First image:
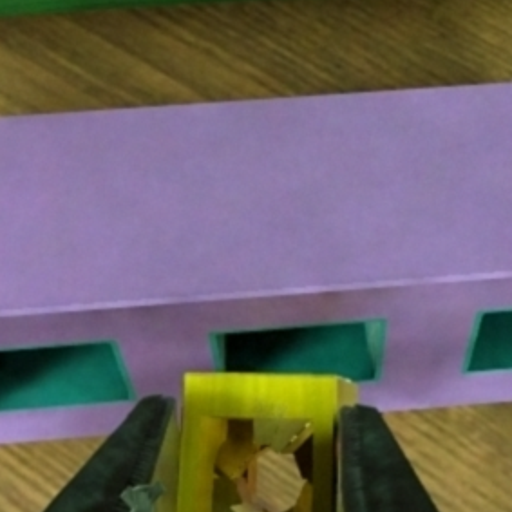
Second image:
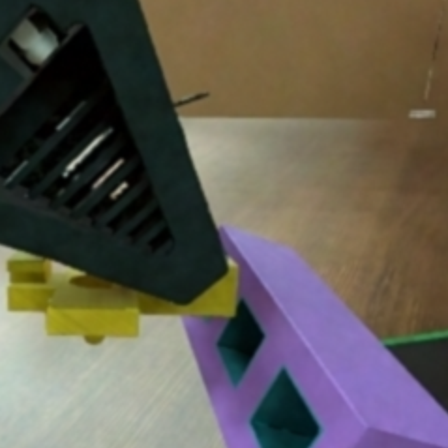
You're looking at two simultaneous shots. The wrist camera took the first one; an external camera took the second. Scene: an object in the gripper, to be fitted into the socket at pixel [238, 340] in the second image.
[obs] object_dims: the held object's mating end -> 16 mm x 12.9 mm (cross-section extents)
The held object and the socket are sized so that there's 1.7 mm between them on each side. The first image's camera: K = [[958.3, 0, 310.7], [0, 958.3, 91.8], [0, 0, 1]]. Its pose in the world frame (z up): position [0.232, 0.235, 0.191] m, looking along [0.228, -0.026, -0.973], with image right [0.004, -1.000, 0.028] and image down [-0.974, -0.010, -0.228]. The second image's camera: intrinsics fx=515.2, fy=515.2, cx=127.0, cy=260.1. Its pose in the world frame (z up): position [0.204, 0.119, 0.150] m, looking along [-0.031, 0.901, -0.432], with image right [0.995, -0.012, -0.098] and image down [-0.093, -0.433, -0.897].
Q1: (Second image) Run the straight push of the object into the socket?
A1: Not yet. Swing the object's rear end 16.0° up in the image and 14.3° toward the camera, pivoting on its leading end. Turn it 12.3° clockwise, as seen from its rear end. Move the object 13.6 mm down in the image and 2.8 mm away from the camera. Then push it straight in.
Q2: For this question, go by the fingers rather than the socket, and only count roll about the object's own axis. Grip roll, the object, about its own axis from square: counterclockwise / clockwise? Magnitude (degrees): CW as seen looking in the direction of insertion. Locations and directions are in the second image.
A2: 12.3° counterclockwise
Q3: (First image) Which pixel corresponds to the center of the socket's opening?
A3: (299, 358)
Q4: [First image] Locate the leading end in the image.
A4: (274, 377)
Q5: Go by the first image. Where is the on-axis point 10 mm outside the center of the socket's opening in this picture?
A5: (305, 438)
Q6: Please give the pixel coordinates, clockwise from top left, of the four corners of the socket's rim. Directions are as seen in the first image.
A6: (215, 334), (380, 321), (374, 379), (225, 391)
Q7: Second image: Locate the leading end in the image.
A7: (230, 283)
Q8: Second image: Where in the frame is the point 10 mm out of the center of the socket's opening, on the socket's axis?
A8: (205, 330)
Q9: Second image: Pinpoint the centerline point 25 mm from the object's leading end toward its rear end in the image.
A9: (134, 281)
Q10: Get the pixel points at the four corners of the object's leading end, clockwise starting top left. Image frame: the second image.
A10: (226, 253), (238, 265), (235, 317), (223, 299)
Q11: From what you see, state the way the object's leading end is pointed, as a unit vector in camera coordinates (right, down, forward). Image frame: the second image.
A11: [1.00, 0.02, 0.00]
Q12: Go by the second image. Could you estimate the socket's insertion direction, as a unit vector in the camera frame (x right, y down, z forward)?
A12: [0.92, 0.30, 0.24]
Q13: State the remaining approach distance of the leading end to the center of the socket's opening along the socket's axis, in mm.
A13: 8.3 mm
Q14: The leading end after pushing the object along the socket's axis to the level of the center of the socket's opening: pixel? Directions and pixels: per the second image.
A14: (258, 292)
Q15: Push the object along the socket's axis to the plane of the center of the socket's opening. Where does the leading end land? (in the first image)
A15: (270, 307)
